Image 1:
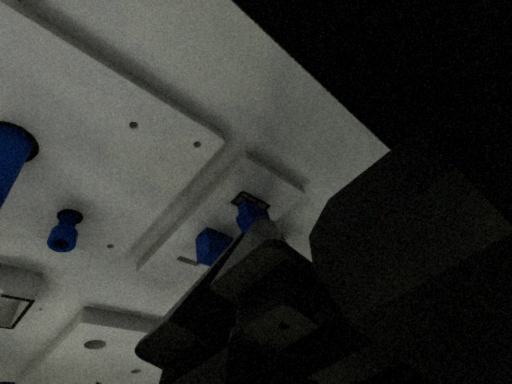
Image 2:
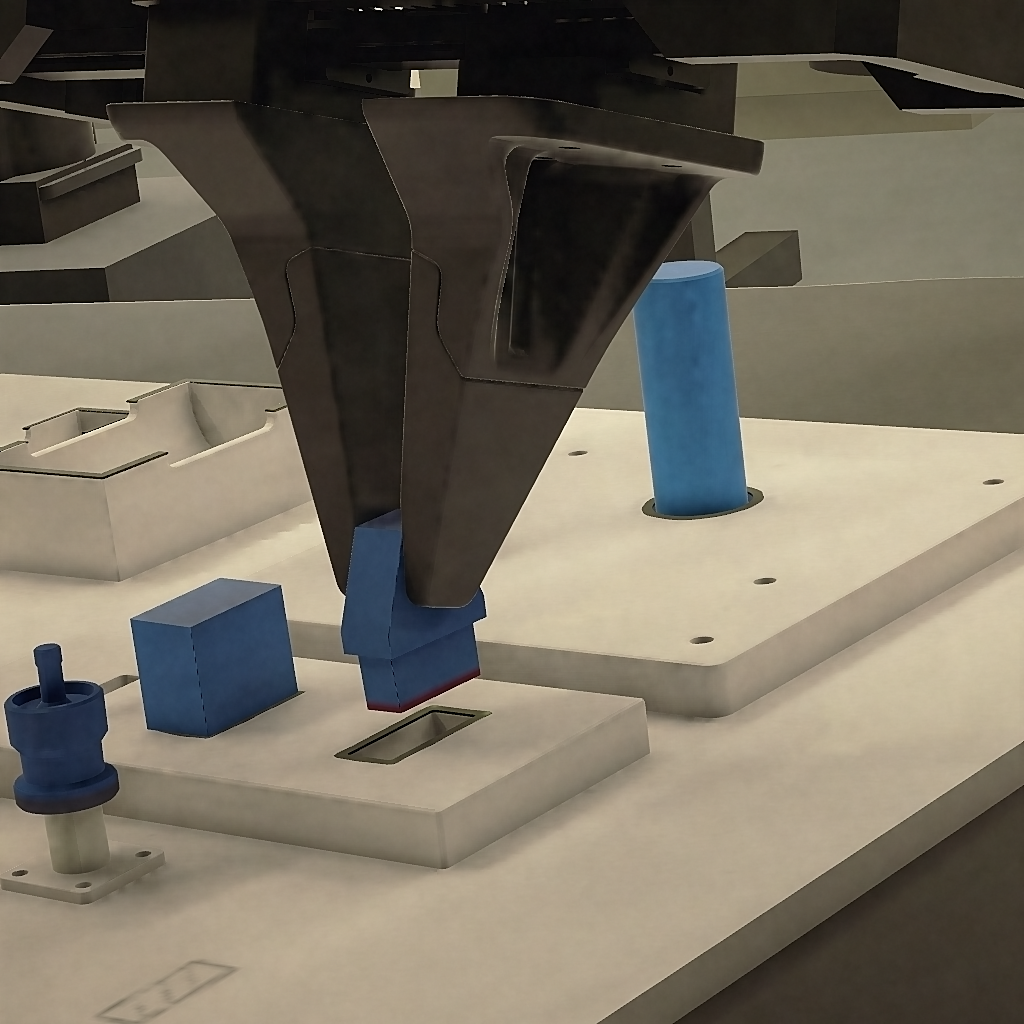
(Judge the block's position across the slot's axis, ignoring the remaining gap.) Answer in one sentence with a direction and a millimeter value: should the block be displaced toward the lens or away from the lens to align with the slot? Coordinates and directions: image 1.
It should be displaced 2.5 mm away from the lens.

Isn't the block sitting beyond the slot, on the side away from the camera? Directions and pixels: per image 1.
No
